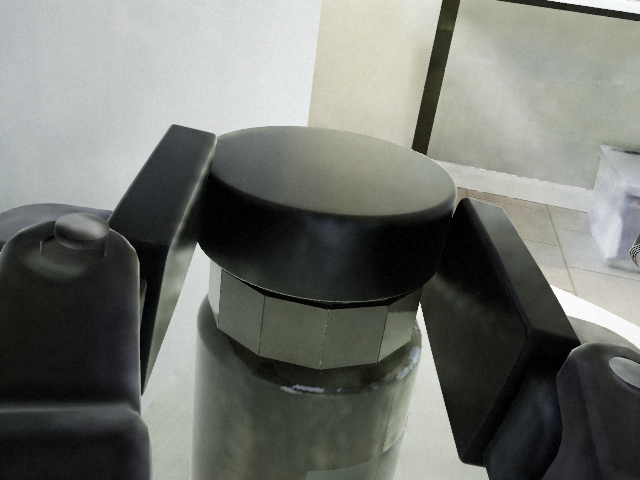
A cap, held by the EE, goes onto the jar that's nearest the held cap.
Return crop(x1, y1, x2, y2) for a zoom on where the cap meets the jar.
crop(170, 90, 510, 430)
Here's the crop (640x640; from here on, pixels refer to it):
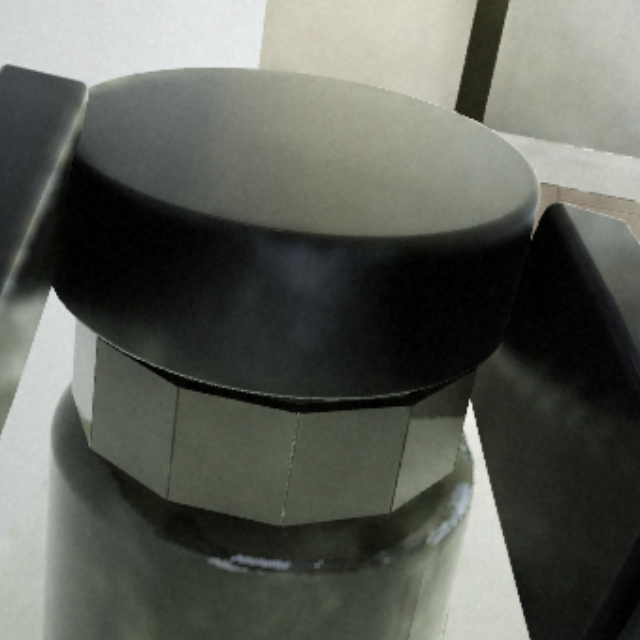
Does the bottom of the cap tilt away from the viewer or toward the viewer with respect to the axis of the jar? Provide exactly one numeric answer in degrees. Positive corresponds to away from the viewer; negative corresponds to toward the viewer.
1
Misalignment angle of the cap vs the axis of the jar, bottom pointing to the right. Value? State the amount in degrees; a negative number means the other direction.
1
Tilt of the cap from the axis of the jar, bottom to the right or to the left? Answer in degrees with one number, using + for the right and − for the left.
1
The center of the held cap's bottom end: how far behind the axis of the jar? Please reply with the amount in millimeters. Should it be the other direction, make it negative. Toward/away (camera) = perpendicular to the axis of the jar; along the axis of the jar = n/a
2.1
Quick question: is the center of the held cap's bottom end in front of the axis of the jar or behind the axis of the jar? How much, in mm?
2.1 mm behind
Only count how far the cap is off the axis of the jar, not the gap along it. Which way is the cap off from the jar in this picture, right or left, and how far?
Left, 0.7 mm
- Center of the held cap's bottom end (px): (279, 278)
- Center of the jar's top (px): (282, 303)
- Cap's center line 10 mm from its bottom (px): (291, 181)
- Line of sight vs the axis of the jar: 64°
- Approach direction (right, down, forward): [-0.13, 0.89, 0.43]
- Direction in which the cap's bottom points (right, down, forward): [-0.12, 0.89, 0.44]
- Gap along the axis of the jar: 1.5 mm
